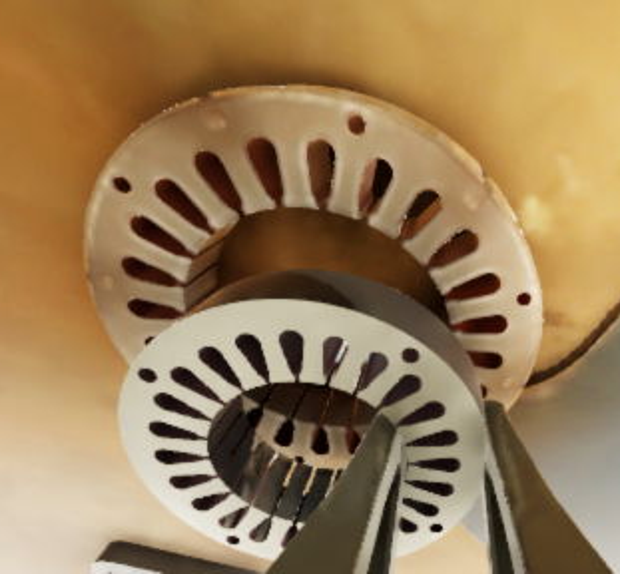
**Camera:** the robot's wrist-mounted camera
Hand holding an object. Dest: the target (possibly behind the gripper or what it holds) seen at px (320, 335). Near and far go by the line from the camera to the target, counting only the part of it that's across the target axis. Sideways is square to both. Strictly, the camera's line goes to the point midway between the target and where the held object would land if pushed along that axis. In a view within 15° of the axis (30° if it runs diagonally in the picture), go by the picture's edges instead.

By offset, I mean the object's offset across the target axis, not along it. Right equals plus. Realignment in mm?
-11.2 mm
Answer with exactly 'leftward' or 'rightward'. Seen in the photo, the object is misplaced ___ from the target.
rightward
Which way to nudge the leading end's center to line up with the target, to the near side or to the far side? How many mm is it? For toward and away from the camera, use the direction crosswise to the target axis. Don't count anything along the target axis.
13.1 mm to the near side
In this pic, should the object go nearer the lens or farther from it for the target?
Nearer
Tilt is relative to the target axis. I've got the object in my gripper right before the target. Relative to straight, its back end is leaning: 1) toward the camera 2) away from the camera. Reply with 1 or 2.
1
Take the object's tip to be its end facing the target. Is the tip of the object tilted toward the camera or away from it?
away
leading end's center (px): (329, 409)
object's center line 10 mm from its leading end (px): (318, 437)
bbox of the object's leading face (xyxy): [169, 267, 482, 510]
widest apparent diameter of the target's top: 476 px
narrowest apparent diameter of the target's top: 368 px
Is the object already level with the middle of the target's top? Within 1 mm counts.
no
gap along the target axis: 12.7 mm
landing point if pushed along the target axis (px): (341, 378)
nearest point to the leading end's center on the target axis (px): (304, 364)
